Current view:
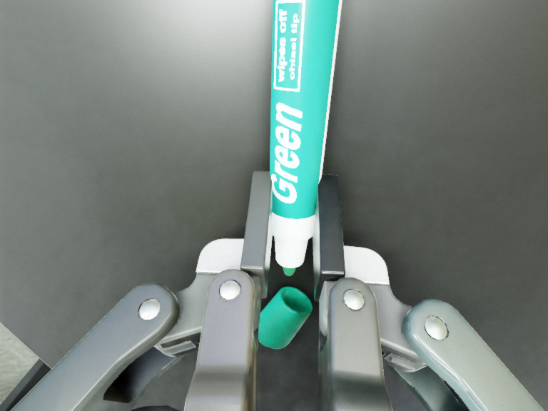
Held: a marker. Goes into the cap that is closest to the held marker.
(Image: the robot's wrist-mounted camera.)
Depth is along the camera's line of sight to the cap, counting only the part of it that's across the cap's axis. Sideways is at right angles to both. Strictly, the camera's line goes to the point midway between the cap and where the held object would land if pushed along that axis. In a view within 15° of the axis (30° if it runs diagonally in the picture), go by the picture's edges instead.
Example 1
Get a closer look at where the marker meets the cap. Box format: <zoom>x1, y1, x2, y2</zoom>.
<zoom>200, 200, 380, 380</zoom>
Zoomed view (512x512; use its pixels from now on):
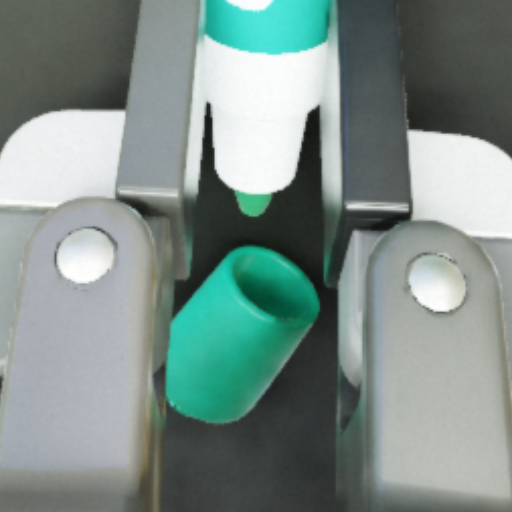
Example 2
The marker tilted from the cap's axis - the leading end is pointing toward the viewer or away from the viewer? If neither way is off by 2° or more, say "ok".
away
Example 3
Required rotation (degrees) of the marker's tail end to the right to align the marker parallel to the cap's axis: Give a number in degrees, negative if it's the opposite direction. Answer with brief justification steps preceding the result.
Leading end at [252, 210]
30 mm back along its center line: [264, 24]
If it were straight, that would be at [356, 43]
The difference has a component of 85.0 px to the left
At about 7.87 px/mm, that's 85.0 / 7.87 = 10.8 mm
Its tail end leans asin(10.8 / 30) = 21° that way, so its leading end points to the right
=> 21
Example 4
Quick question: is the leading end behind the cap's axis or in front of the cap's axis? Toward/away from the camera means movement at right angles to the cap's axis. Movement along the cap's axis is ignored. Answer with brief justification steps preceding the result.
Leading end at [252, 210], cap at [272, 284]
Gap along the axis ≈ 12.9 mm
Pushed straight in, it lands at [213, 271]
Its miss has a component of 23.4 px toward the viewer
Scale that way ≈ 4.17 px/mm
Offset = 23.4 / 4.17 = 5.6 mm
=> in front
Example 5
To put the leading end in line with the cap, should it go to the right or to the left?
right
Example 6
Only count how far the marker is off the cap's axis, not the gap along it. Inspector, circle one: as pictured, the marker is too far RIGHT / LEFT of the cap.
Left
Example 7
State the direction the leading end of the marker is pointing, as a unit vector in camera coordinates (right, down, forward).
[-0.03, 0.89, 0.46]
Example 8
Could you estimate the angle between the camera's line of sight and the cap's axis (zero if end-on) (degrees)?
53°
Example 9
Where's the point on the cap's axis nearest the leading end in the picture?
[312, 225]
